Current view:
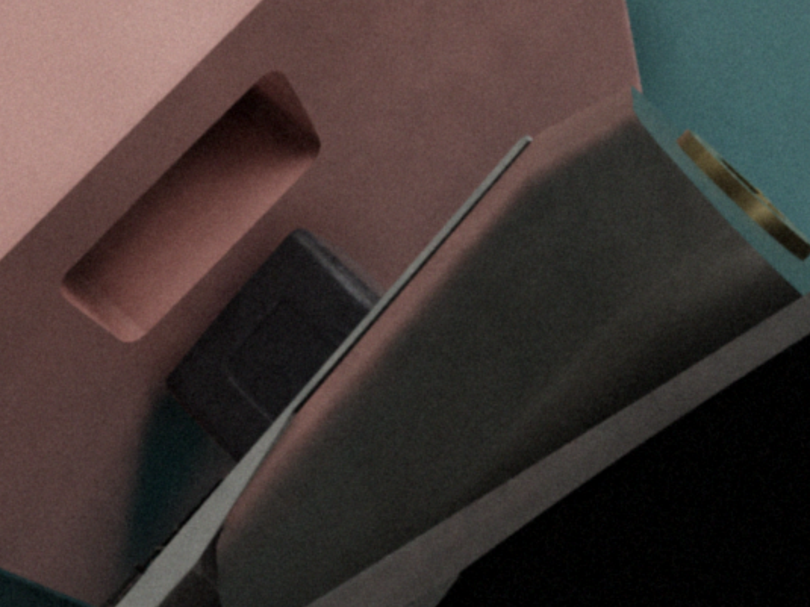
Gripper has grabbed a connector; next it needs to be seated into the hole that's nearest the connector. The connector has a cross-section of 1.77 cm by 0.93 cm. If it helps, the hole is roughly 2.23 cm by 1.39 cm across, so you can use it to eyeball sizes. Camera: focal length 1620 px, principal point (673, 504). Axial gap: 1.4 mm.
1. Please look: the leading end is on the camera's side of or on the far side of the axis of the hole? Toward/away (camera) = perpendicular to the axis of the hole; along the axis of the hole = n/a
Far side

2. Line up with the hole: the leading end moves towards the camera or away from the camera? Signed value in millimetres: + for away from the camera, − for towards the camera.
-14

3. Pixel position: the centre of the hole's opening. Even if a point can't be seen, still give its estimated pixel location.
(199, 212)

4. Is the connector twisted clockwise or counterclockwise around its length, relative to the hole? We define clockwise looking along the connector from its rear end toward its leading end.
Counterclockwise

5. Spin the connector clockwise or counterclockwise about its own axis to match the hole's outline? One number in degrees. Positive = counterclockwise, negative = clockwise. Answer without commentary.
-14

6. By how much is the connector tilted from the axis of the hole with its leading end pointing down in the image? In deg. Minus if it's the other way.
-3

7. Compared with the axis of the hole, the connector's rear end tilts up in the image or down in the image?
Down

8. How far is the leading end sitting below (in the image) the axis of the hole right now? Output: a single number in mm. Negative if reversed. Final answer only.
3

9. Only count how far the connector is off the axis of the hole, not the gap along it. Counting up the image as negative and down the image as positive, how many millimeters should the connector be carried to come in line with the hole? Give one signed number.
-3 mm

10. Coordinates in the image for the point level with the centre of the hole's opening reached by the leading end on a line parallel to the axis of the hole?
(239, 301)

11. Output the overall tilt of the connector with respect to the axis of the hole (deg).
3°
